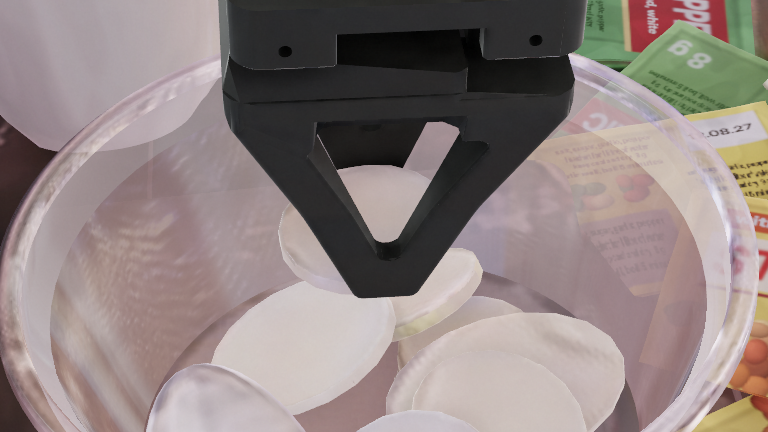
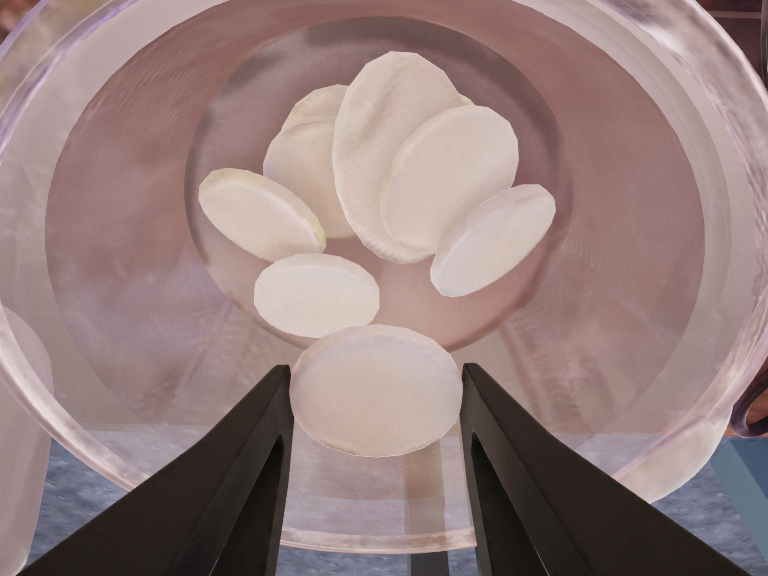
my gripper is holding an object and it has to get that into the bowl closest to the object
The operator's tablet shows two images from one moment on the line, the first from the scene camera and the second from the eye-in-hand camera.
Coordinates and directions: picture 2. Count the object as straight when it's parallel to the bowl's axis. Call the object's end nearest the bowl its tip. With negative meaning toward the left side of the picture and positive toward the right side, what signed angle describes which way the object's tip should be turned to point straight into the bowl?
+3.2°

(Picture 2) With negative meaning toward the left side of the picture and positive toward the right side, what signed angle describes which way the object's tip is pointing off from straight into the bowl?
-3.2°

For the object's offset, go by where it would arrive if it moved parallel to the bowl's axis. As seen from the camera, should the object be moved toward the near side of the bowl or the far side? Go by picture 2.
near

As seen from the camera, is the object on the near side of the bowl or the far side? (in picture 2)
far

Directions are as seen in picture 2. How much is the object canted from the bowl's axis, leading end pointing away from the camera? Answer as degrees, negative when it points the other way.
+0.4

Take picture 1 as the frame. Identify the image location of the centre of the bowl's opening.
(373, 240)

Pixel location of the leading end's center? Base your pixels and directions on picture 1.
(367, 236)

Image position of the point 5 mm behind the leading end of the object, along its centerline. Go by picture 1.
(365, 220)

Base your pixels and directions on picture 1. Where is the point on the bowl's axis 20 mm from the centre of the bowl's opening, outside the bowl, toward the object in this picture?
(368, 176)

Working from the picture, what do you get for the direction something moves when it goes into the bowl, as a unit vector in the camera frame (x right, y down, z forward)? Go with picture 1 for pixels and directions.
[0.06, 0.75, 0.66]

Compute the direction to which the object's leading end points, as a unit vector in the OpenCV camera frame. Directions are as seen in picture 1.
[0.05, 0.71, 0.70]

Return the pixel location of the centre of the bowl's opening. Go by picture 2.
(373, 375)

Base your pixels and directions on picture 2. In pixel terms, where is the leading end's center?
(376, 388)

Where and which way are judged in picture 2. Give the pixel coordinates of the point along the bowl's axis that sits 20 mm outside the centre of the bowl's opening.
(371, 450)

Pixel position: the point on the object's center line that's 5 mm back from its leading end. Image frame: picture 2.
(377, 405)

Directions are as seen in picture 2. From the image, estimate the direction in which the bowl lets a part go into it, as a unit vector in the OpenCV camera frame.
[0.01, -0.61, 0.79]

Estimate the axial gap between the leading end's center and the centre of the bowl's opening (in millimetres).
2.4 mm

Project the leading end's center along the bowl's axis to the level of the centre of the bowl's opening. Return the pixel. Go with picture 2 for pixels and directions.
(376, 380)

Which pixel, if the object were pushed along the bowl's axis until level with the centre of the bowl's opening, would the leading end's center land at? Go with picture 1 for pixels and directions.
(367, 243)
